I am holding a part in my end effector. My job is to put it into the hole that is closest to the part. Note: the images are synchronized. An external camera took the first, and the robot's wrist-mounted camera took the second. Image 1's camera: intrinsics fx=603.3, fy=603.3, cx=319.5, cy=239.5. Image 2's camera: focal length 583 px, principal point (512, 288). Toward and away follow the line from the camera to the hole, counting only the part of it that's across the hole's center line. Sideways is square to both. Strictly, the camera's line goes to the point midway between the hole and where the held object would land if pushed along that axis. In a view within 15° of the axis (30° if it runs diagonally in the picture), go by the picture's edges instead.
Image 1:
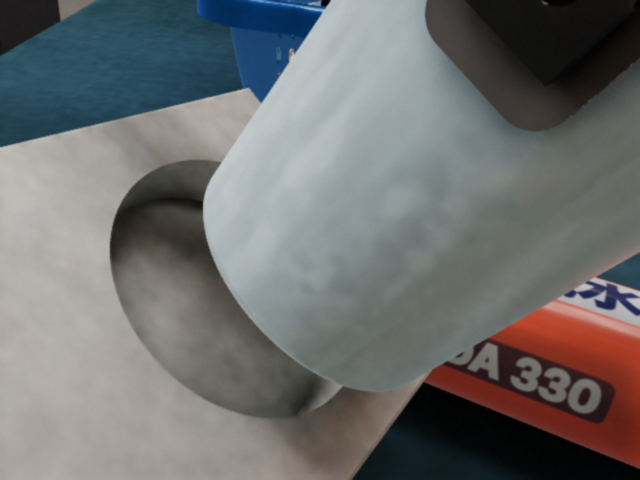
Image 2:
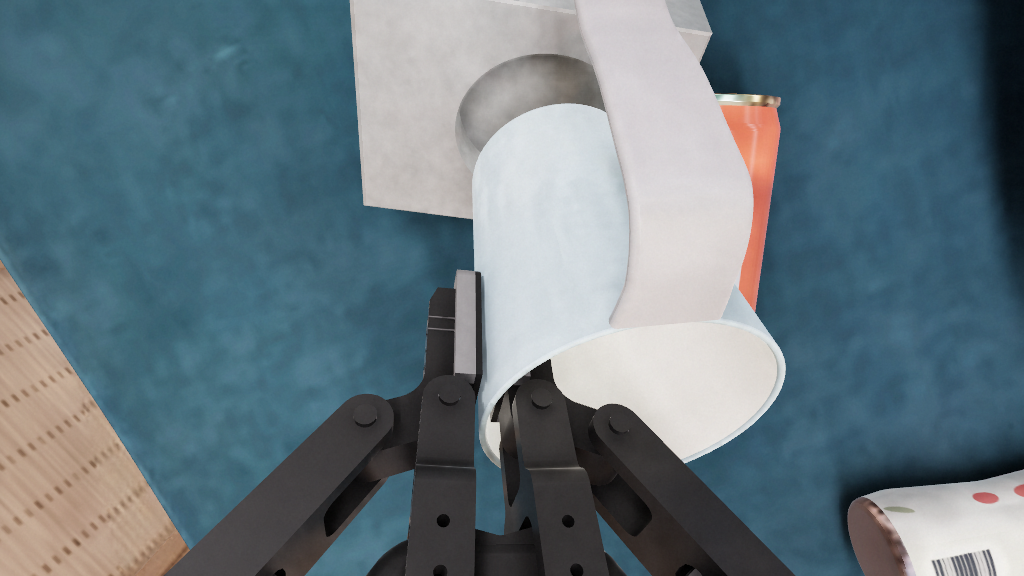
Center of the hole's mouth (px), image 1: (250, 276)
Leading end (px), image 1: (317, 271)
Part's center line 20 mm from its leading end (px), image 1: (377, 215)
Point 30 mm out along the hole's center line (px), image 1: (329, 206)
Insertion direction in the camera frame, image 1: [-0.60, 0.51, 0.62]
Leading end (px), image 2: (554, 176)
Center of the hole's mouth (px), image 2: (542, 136)
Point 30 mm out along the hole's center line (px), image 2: (542, 188)
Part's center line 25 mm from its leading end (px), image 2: (568, 219)
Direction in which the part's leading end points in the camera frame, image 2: [-0.15, -0.73, 0.67]
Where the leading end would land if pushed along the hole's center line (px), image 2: (554, 156)
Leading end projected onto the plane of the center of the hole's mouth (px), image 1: (287, 294)
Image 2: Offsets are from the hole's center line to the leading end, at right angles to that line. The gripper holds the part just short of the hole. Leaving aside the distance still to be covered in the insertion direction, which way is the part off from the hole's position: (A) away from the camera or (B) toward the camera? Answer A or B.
A
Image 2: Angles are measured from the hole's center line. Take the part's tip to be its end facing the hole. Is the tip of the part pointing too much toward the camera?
No
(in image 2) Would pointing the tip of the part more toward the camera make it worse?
No
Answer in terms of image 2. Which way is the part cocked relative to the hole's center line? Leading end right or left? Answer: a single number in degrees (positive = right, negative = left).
-10.3
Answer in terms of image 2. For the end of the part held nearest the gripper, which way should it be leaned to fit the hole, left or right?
left
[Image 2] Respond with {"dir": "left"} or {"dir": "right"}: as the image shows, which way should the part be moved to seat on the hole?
{"dir": "left"}
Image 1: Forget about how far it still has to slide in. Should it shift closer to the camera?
Yes
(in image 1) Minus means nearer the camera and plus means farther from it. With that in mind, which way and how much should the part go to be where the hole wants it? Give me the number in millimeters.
-5.6 mm
